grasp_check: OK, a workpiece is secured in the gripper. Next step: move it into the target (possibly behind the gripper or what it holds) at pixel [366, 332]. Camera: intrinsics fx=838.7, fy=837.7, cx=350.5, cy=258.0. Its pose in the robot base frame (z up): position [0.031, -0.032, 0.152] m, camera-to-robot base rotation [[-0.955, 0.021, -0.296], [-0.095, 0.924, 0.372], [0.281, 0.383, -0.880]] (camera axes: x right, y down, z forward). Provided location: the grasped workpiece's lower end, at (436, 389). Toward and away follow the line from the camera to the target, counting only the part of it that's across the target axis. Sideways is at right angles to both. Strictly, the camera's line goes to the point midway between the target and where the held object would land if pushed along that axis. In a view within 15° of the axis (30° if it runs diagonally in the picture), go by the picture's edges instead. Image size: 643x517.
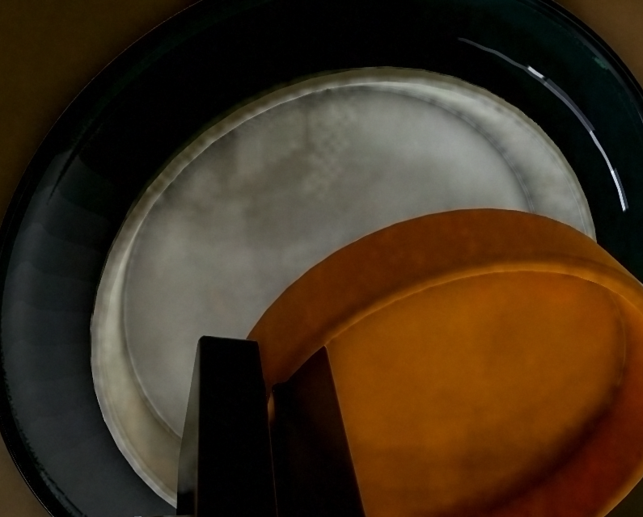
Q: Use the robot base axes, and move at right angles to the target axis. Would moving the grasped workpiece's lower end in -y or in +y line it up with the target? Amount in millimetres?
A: +y, 10 mm

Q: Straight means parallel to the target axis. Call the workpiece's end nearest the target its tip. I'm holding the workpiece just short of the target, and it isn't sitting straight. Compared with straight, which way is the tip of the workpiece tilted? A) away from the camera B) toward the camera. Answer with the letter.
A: B

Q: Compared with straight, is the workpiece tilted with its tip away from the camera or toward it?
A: It's tilted with its tip toward the camera.

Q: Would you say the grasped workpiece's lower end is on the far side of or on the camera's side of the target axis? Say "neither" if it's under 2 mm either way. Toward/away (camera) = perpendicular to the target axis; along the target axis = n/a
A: camera's side

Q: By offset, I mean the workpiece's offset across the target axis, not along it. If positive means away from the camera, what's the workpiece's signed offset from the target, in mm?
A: -10 mm

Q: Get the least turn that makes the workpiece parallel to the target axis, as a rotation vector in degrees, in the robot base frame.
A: [11, -1, 0]

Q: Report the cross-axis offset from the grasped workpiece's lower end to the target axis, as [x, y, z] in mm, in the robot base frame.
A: [-2.6, 10.4, 0.0]

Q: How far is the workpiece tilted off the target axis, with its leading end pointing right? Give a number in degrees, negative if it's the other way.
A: 8
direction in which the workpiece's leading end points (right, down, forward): [-0.23, -0.56, 0.80]
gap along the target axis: 37 mm
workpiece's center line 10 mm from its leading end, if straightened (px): (465, 430)
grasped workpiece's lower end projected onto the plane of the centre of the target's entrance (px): (358, 280)
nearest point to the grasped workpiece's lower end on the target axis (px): (443, 451)
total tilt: 11 degrees
